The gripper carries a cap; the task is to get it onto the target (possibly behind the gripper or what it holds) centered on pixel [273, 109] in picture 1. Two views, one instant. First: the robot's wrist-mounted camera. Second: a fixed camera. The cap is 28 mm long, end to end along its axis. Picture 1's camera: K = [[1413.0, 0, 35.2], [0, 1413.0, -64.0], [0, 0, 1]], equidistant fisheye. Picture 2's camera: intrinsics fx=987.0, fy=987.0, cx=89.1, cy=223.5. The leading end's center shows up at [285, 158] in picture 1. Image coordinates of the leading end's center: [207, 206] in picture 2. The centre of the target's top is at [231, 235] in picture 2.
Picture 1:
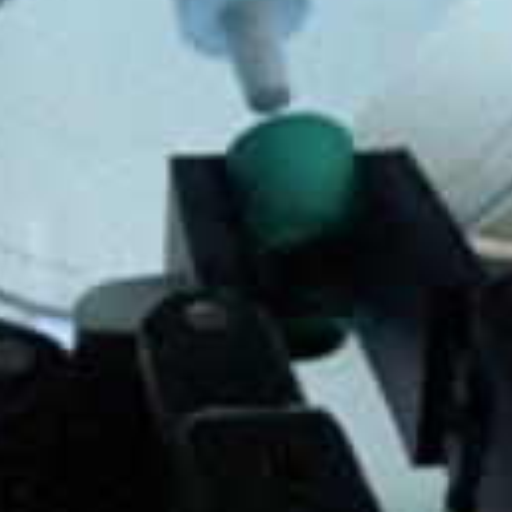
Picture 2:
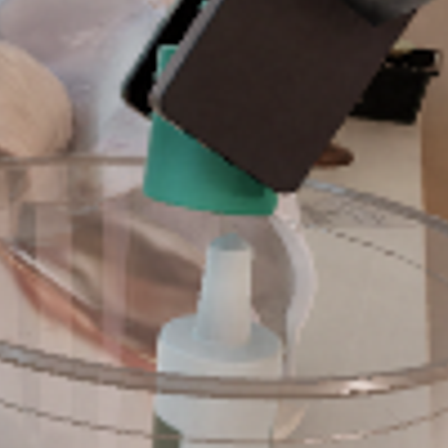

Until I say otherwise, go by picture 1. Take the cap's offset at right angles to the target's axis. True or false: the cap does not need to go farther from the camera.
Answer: True
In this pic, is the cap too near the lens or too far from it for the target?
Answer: Too far
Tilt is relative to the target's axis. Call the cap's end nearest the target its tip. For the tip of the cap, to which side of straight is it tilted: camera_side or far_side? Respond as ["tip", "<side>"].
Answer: ["tip", "far_side"]
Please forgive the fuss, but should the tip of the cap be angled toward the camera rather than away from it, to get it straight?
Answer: Yes
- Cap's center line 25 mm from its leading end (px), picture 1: [305, 321]
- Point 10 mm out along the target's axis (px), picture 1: [292, 174]
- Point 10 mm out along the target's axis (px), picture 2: [239, 167]
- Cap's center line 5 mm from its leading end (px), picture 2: [213, 170]
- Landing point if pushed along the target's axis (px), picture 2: [204, 237]
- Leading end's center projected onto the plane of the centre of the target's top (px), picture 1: [277, 130]
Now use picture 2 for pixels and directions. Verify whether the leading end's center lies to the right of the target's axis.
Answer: No
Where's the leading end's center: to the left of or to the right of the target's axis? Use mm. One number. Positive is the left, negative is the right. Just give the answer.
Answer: 4
